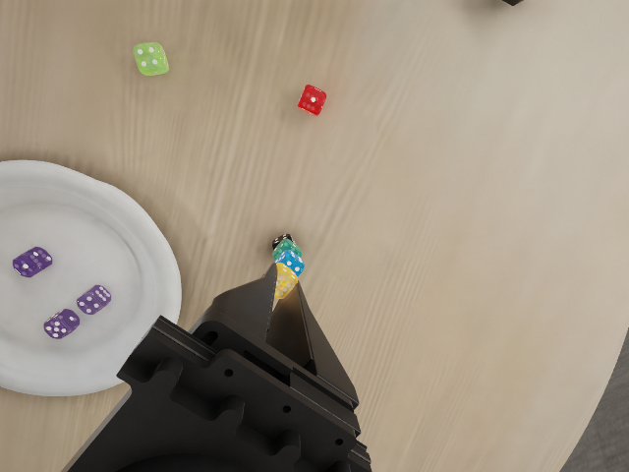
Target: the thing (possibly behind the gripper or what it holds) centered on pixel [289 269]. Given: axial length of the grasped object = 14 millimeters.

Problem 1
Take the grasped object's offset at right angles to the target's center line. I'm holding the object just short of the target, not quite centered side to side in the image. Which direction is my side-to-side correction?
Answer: Rightward.
